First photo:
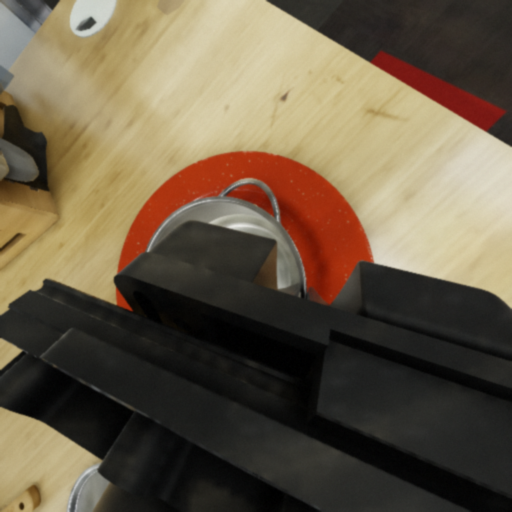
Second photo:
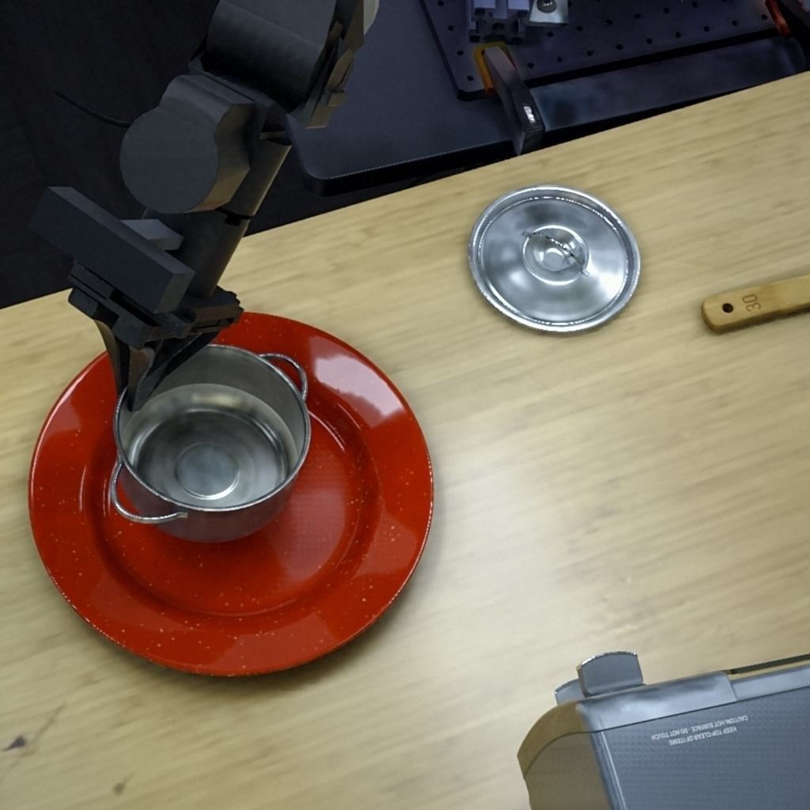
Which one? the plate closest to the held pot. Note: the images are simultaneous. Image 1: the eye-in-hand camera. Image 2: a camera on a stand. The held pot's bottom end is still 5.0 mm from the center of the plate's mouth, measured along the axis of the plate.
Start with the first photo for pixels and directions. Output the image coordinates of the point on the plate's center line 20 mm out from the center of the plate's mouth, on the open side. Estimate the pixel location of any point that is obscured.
(217, 281)

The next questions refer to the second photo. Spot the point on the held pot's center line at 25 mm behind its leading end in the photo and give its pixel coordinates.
(209, 450)

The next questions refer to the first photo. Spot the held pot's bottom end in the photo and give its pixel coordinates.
(241, 279)

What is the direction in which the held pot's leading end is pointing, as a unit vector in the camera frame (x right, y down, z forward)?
[0.29, 0.01, 0.96]

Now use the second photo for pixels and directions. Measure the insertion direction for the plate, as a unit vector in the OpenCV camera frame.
[-0.08, 0.47, 0.88]

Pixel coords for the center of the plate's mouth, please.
(232, 482)

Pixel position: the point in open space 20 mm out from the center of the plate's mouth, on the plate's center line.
(232, 468)

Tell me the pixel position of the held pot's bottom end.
(206, 470)

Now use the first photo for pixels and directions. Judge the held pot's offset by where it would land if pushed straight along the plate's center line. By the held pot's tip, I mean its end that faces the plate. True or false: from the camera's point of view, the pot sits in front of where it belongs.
True

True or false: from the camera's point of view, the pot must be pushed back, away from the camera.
True

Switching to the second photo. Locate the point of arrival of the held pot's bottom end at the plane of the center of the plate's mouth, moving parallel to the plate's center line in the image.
(206, 474)

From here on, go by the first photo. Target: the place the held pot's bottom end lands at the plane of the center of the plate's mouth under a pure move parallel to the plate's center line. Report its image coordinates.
(243, 279)

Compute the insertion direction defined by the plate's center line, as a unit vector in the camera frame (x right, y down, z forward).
[0.25, 0.11, 0.96]

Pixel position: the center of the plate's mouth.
(226, 280)

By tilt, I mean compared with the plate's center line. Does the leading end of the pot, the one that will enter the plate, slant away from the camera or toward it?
toward

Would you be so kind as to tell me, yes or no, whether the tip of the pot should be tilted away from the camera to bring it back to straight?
Yes
